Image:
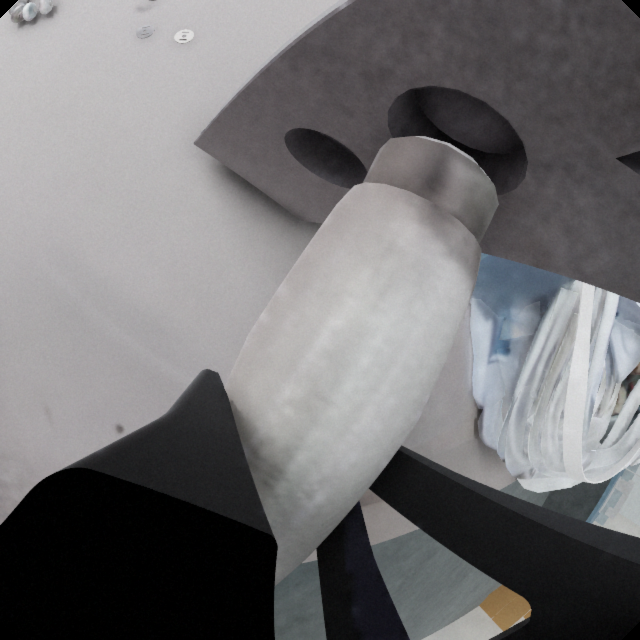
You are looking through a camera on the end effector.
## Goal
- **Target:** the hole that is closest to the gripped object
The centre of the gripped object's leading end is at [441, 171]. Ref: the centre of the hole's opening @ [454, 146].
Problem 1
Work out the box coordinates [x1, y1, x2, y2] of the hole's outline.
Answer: [387, 86, 527, 196]

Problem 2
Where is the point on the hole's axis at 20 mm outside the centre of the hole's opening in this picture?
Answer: [413, 226]

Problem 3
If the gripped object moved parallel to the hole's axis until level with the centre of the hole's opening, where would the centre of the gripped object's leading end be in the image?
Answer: [457, 141]

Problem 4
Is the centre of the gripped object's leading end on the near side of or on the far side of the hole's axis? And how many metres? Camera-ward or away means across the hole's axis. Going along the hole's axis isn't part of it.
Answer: near side, 0.002 m

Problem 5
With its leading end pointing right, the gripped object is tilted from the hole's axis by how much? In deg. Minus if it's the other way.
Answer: -1

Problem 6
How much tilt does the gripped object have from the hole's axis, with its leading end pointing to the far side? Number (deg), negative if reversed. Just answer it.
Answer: -4

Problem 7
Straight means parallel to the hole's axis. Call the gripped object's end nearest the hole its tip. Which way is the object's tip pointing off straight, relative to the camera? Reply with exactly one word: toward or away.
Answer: toward

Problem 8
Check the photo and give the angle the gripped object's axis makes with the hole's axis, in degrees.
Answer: 4°
